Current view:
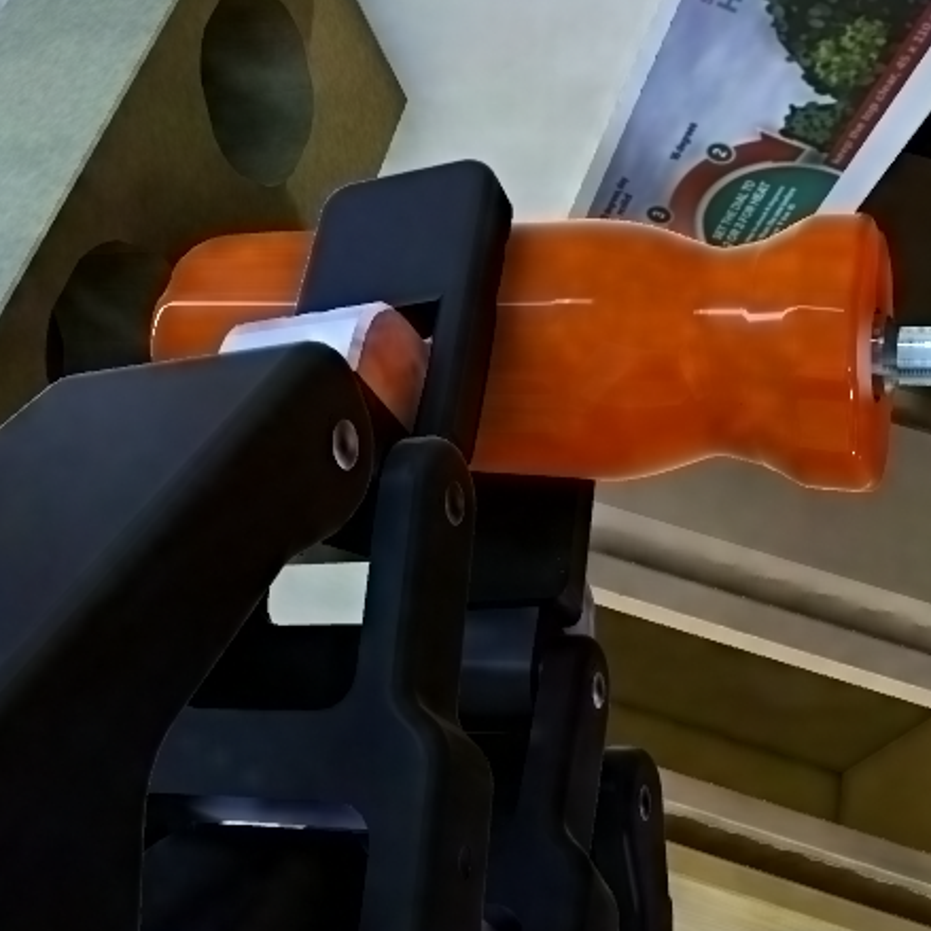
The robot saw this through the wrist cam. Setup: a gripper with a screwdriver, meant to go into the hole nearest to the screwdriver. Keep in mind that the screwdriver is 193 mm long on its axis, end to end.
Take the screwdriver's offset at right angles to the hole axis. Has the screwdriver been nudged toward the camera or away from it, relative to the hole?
Away from it
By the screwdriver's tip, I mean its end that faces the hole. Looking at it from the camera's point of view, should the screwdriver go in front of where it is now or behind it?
front
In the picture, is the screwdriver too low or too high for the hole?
It's too high in the picture.
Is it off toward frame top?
Yes
